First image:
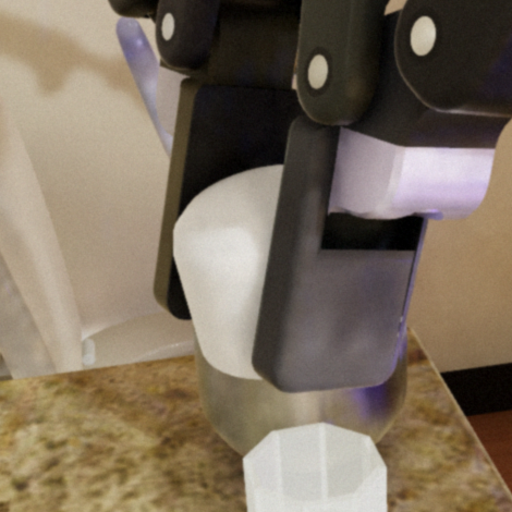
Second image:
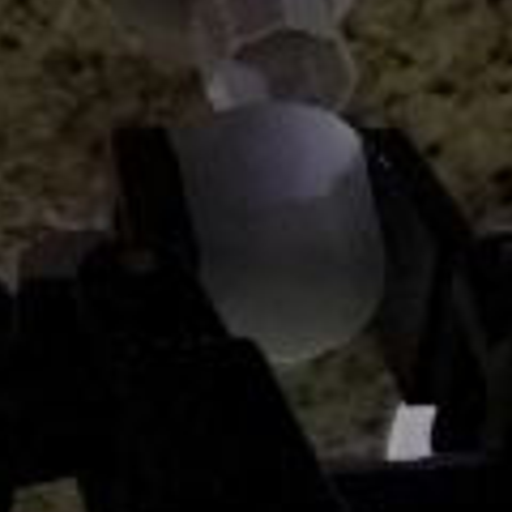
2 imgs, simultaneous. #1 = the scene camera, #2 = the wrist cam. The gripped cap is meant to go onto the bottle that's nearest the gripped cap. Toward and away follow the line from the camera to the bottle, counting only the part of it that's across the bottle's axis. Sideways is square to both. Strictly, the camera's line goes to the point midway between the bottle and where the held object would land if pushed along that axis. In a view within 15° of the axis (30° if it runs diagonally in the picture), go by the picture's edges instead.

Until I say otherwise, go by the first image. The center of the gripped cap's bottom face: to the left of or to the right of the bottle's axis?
Left
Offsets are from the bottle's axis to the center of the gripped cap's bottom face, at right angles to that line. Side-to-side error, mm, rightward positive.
-3 mm
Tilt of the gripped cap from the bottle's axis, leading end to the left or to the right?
Right
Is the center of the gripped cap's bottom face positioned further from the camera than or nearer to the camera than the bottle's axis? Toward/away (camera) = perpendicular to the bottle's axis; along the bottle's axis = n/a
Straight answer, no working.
Further
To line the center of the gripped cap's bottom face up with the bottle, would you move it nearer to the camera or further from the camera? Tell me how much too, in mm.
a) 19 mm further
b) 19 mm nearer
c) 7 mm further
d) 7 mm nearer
d
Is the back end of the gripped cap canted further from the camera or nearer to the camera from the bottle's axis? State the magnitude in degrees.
4° nearer
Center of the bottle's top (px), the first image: (313,462)
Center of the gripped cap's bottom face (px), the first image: (288,326)
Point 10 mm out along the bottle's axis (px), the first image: (310,410)
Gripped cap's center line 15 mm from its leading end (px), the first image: (267,244)
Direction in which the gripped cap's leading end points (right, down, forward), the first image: [0.25, 0.81, 0.54]
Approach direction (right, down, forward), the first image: [0.10, 0.86, 0.50]
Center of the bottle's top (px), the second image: (283,84)
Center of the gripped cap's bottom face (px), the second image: (260,173)
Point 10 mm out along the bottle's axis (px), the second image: (297,126)
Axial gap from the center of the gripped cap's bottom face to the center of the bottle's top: 22 mm
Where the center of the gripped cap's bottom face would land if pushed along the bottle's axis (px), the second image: (234,78)
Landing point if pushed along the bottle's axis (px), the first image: (294,438)
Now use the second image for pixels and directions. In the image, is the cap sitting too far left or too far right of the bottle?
Left
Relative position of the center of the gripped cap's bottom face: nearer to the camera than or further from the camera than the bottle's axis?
Nearer
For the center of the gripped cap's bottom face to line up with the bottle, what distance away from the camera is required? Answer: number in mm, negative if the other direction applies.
4
